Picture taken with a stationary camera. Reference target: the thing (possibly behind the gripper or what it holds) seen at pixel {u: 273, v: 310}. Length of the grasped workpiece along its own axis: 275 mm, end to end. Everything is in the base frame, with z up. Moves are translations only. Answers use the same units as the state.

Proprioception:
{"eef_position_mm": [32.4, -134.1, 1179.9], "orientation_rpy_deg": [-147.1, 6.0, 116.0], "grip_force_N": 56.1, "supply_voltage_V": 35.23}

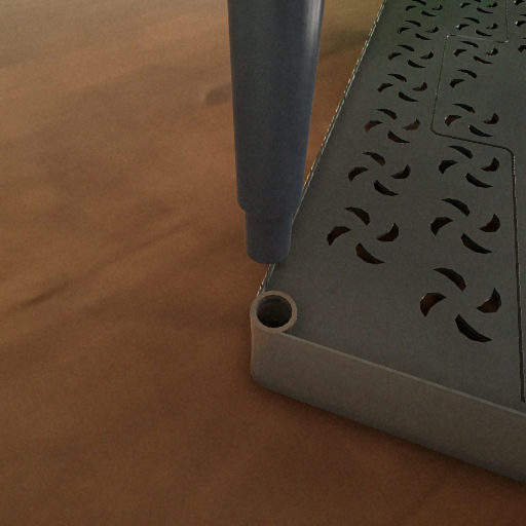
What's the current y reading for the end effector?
-134.1 mm

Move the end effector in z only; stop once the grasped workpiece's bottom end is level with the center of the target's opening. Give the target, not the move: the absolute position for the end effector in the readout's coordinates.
[32.4, -134.1, 1147.6]
